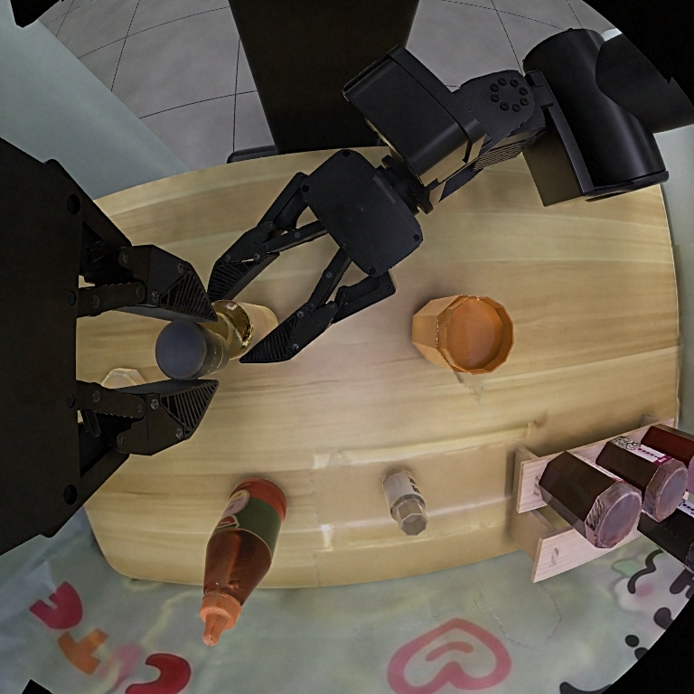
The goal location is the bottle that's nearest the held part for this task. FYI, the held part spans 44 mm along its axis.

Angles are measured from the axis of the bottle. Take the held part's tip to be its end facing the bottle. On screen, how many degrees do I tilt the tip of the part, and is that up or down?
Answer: 7.7°, up
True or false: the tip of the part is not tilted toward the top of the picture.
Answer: True
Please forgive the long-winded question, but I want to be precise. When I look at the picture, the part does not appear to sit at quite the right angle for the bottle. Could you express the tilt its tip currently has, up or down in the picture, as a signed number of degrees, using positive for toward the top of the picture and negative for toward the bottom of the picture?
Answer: -7.7°
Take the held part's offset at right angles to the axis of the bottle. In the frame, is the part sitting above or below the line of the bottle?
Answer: Below
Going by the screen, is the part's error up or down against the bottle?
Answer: The error is down on the screen.
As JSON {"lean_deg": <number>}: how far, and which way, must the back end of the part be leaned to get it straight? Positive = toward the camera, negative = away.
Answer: {"lean_deg": 2.4}
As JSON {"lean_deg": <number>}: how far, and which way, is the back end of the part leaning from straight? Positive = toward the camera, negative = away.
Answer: {"lean_deg": -2.4}
